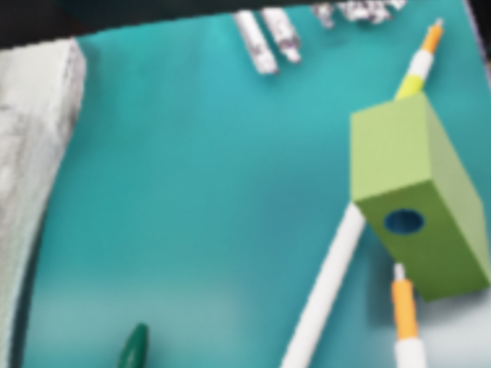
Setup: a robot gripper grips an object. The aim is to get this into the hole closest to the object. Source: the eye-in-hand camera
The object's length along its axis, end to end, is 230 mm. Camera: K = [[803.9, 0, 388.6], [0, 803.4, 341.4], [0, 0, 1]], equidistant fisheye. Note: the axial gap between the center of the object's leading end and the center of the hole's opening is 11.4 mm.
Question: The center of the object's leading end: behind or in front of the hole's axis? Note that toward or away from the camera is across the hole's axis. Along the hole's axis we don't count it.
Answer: Behind

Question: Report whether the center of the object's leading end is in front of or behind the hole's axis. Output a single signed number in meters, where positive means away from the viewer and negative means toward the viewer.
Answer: 0.0051

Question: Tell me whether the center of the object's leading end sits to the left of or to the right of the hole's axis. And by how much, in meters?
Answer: Left, 0.0021 m

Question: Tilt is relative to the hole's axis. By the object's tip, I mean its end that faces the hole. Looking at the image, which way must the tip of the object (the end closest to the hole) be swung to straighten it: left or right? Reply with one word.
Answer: right

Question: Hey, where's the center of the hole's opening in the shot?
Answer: (404, 222)

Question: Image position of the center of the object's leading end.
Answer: (398, 265)

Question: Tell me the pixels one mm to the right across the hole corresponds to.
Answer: 3.6

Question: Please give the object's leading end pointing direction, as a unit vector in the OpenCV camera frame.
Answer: [-0.10, -0.87, 0.48]

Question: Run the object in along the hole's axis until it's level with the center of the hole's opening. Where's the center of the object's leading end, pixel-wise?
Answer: (397, 233)

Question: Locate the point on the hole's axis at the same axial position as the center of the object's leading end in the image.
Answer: (405, 254)
